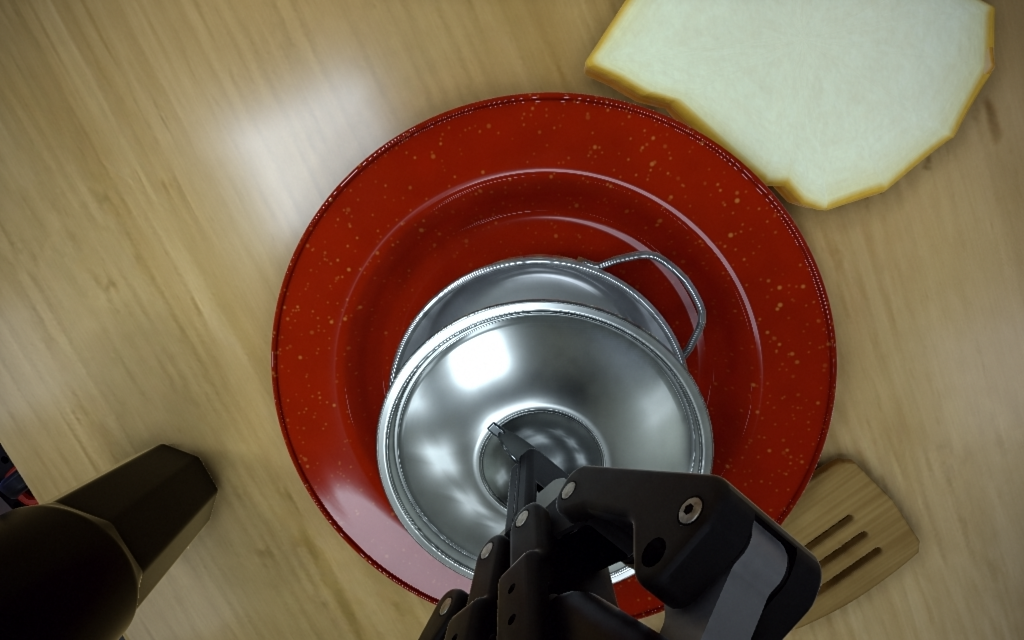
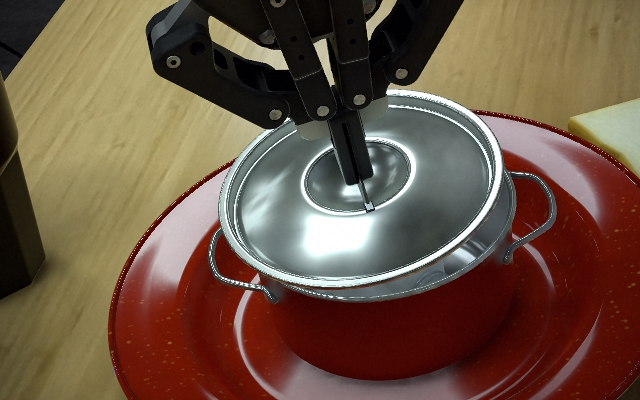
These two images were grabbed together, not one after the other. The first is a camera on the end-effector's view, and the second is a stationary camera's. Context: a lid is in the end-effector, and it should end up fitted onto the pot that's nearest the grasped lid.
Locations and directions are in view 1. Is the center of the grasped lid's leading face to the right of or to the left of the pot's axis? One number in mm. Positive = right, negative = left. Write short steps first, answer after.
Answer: Leading end at [542, 452], pot at [537, 409]
Gap along the axis ≈ 16.5 mm
Pushed straight on, it lands at [542, 434]
Its miss has a component of 5.4 px right
Scale that way ≈ 2.51 px/mm
Offset = 5.4 / 2.51 = 2.2 mm
Answer: 2.2
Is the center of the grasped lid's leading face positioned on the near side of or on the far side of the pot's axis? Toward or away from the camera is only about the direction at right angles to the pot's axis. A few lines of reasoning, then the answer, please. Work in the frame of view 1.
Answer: View 1: leading end at [542, 452], pot at [537, 409]
View 2: leading end at [361, 190], pot at [376, 205]
Let g be the gap along the axis, d the offset away from view 1's camera, and s the offset to the right in view 1
s ≈ 2.1 mm
In view 1 it looks 15.8 mm out along the axis: 0.37 g + 0.93 d - 0.01 s = 15.8
In view 2 it looks 7.2 mm out along the axis: 0.79 g - 0.46 d - 0.41 s = 7.2
Solving: g = 16.3 mm, d = 10.5 mm
Answer: Far side
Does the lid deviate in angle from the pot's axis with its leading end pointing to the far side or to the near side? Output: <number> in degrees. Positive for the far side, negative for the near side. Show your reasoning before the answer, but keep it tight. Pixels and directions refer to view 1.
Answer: If it were straight, the lid would be seen about 26° from end-on
It's seen about 31° from end-on
Its rear end leans 31 - 26 = 5° to the far side, so its leading end points to the near side
Answer: -5
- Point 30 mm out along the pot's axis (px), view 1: [536, 442]
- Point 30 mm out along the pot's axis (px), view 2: [367, 150]
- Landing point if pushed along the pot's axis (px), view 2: [366, 220]
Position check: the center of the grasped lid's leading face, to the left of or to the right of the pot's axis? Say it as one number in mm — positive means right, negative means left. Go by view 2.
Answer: -5.5
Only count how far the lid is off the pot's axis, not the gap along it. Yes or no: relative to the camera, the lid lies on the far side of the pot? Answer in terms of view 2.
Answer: No
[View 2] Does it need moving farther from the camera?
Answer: Yes.
